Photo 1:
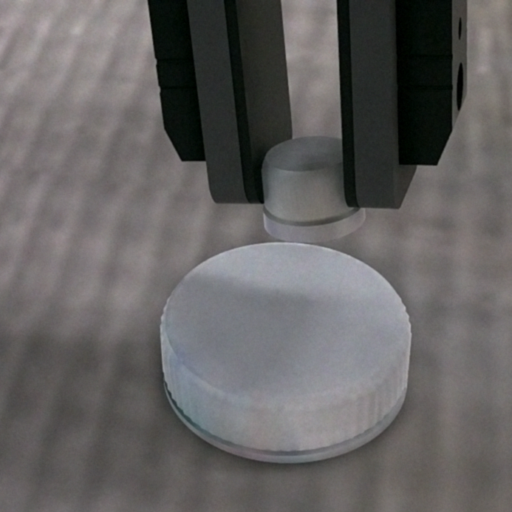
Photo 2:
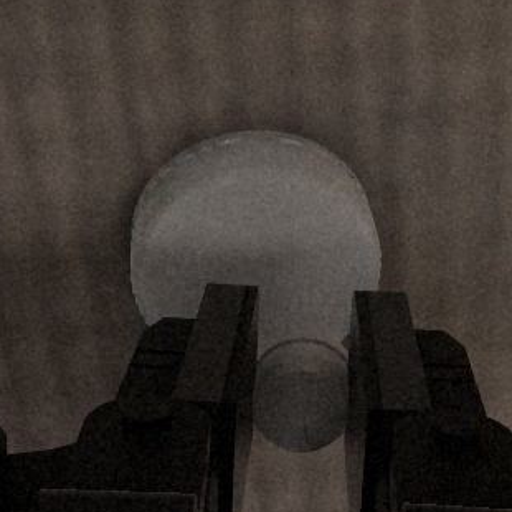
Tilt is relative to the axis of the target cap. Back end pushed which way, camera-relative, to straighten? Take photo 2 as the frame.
Away from the camera.
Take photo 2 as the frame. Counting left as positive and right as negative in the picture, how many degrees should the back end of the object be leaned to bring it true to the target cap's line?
-7°
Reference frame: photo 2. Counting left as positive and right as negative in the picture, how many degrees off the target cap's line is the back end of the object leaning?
7°
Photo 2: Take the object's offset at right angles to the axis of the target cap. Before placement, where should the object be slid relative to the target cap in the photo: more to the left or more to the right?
It should be slid more to the left.
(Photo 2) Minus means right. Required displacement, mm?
4.0 mm
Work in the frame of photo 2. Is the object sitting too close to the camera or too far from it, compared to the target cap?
Too far
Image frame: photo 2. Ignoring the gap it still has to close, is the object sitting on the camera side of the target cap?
No
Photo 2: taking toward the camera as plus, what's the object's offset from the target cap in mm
-2.7 mm
